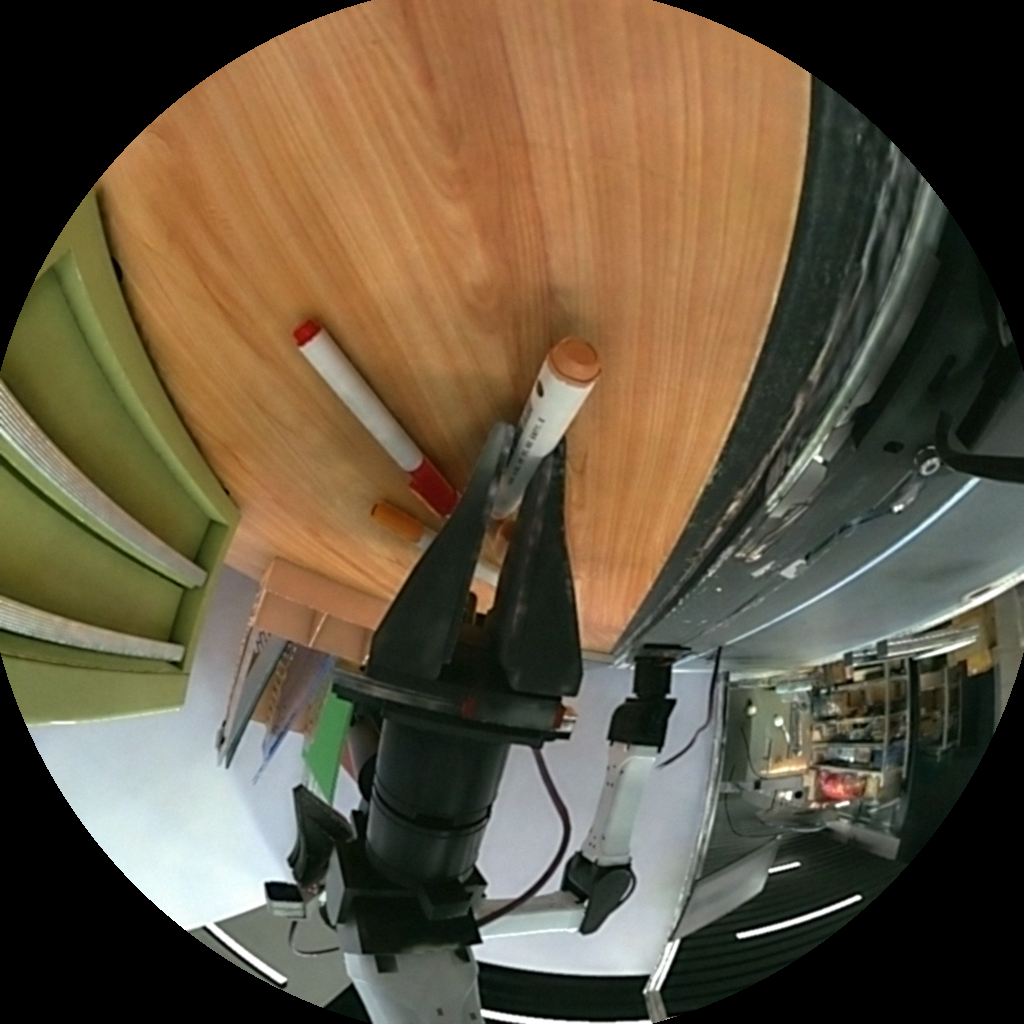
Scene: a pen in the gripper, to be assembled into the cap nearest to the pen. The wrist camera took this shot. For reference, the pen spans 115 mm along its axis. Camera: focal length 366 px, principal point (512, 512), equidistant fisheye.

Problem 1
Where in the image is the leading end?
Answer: (494, 518)
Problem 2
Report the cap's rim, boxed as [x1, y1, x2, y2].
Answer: [500, 521, 521, 540]
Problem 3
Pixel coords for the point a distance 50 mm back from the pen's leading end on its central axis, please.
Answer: (516, 475)
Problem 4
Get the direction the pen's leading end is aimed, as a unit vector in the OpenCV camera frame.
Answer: [-0.20, 0.33, 0.92]
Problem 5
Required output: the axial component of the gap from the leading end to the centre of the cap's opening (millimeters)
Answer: 8.3 mm
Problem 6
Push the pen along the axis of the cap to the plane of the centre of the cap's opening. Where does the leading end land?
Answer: (492, 525)
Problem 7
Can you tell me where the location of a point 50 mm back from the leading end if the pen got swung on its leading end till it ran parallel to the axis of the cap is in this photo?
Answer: (510, 460)
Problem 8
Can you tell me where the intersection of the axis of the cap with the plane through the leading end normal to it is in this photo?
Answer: (513, 523)
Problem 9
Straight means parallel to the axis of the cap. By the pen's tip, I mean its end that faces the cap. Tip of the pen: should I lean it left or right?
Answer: Right.
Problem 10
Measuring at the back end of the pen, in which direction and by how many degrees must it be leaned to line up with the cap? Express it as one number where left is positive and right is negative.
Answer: +4.6°
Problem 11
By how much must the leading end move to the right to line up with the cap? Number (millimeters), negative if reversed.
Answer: +9.9
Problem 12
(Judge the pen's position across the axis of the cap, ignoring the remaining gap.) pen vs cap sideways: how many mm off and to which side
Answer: 9.9 mm, left
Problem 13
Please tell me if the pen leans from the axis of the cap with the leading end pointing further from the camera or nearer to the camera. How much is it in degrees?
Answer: Further, 5.9 deg
